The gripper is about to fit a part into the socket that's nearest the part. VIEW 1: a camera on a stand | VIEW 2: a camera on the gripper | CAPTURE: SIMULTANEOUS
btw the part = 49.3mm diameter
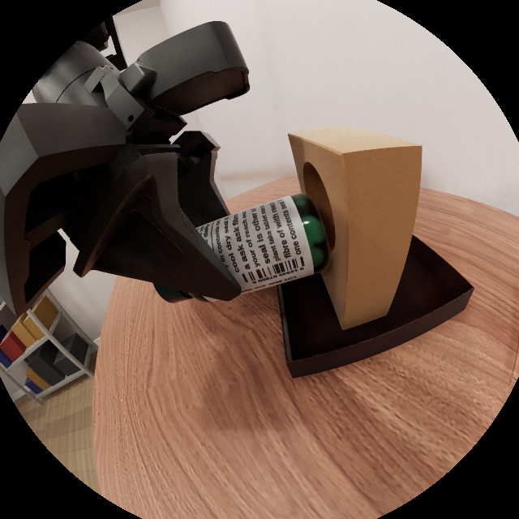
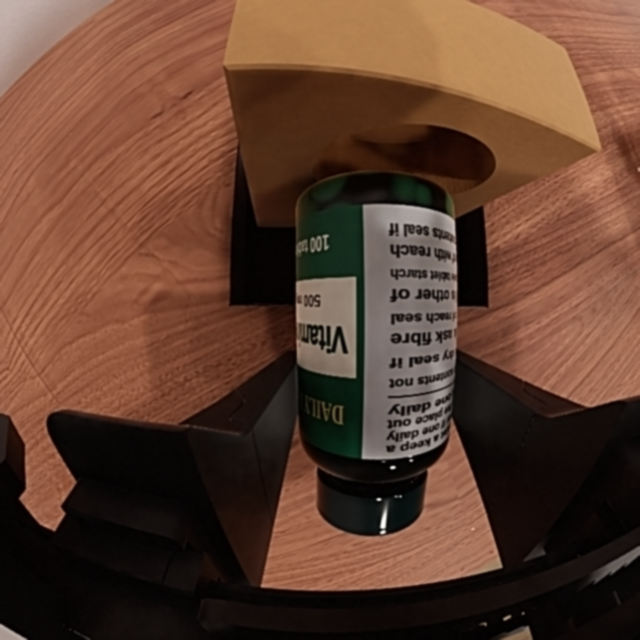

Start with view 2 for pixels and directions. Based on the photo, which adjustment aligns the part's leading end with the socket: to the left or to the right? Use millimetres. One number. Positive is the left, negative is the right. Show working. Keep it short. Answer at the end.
Leading end at (374, 194), socket at (404, 171)
Gap along the axis ≈ 0.8 mm
Pushed straight in, it lands at (374, 191)
Its miss has a component of 31.2 px to the left
Scale that way ≈ 3.38 px/mm
Offset = 31.2 / 3.38 = 9.2 mm
So: -9.2

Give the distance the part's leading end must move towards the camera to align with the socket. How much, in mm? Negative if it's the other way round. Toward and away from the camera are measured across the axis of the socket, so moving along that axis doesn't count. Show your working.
View 2: leading end at (374, 194), socket at (404, 171)
View 1: leading end at (318, 230), socket at (317, 207)
Let g be the gap along the axis, d the offset away from view 2's camera, and s the offset to the right in view 2
s ≈ -9.2 mm
In view 2 it looks 6.7 mm out along the axis: 0.91 g + 0.4 d + 0.02 s = 6.7
In view 1 it looks 13.5 mm across the axis (down is positive): 0.99 d + 0.16 s = 13.5
Solving: g = 0.9 mm, d = 15.1 mm
So: 15.1

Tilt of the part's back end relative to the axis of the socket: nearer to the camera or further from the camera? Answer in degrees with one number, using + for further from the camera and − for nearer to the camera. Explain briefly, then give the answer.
If it were straight, the part would be seen about 70° from end-on
It's seen about 72° from end-on
Its back end leans 72 - 70 = 2° further from the camera, so its leading end points nearer to the camera
So: 2
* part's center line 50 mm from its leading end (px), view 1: (240, 253)
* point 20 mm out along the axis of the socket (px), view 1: (282, 216)
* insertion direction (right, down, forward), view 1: [0.96, -0.26, -0.13]
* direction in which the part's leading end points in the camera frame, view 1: [0.95, -0.28, -0.15]
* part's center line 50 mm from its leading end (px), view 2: (376, 352)
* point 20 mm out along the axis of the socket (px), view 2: (408, 242)
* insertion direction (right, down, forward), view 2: [0.00, -1.00, -0.03]
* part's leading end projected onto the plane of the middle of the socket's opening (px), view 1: (319, 229)
